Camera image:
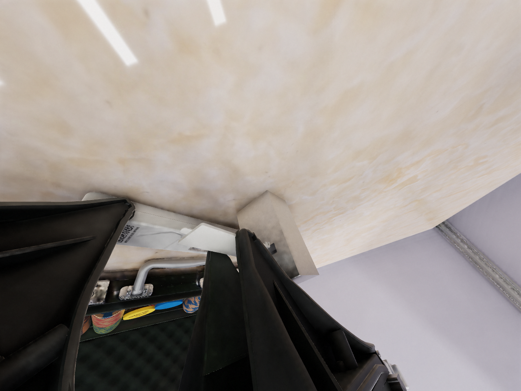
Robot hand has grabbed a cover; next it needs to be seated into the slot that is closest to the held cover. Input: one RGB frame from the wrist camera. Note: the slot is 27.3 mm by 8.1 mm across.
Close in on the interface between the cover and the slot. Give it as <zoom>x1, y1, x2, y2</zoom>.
<zoom>160, 150, 310, 300</zoom>
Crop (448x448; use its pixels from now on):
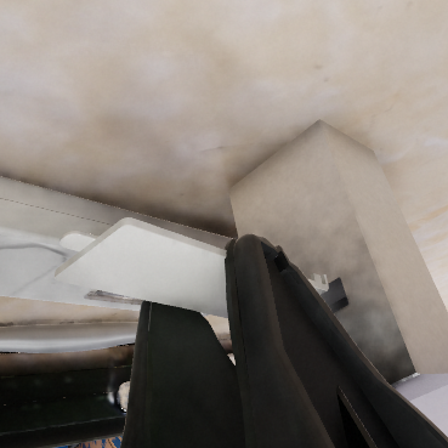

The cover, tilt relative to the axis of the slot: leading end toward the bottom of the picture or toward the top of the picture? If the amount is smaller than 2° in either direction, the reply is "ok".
Down

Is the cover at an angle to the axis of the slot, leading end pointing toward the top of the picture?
No

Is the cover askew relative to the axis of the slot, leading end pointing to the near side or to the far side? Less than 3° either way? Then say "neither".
neither

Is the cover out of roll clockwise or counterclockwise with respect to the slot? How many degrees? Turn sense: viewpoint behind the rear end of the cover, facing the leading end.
Clockwise, 2°

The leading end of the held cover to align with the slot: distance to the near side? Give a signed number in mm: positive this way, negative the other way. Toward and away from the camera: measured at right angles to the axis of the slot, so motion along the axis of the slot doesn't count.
-2.4

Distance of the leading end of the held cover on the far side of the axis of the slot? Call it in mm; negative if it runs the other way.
-2.4

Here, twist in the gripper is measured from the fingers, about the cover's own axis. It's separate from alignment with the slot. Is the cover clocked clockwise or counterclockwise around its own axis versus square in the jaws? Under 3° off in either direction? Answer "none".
none
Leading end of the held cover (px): (294, 301)
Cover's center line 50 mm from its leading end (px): (137, 255)
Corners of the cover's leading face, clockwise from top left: (261, 310), (326, 274), (330, 291), (263, 326)
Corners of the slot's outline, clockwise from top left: (271, 317), (339, 276), (349, 304), (278, 344)
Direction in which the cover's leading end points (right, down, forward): [0.63, 0.41, 0.66]
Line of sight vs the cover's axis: 42°
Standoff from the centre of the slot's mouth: 9.6 mm
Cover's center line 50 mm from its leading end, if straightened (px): (133, 278)
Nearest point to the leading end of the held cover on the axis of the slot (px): (286, 308)
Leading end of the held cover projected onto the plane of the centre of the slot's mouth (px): (315, 304)
